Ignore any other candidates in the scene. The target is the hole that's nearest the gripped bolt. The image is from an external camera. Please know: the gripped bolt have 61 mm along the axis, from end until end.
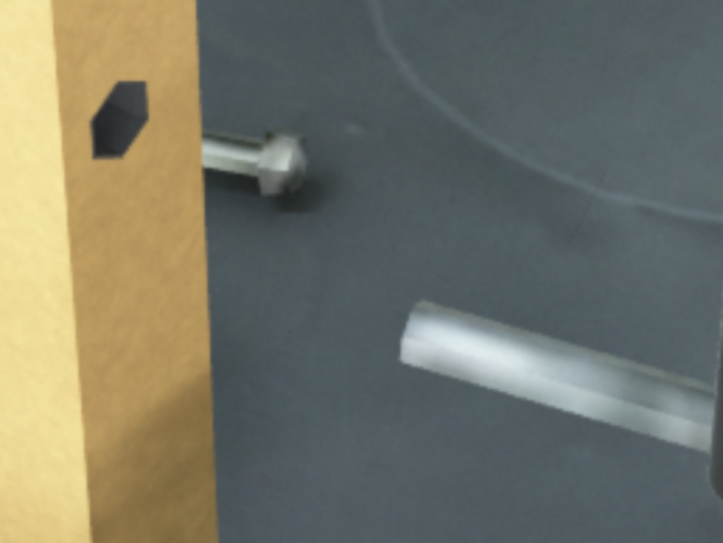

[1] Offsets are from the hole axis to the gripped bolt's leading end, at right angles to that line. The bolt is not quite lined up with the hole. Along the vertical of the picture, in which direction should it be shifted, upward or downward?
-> Upward
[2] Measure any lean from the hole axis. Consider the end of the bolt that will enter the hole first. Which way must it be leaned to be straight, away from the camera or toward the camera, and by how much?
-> Away from the camera, 16.6°
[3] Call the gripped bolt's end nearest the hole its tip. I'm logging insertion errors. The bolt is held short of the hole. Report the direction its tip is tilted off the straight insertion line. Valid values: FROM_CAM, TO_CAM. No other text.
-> TO_CAM
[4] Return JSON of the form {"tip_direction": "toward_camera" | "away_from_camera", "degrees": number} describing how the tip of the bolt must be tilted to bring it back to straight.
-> {"tip_direction": "away_from_camera", "degrees": 16.6}
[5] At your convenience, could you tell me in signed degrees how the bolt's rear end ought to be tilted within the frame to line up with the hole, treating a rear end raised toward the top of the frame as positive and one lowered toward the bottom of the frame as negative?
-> -9.7°
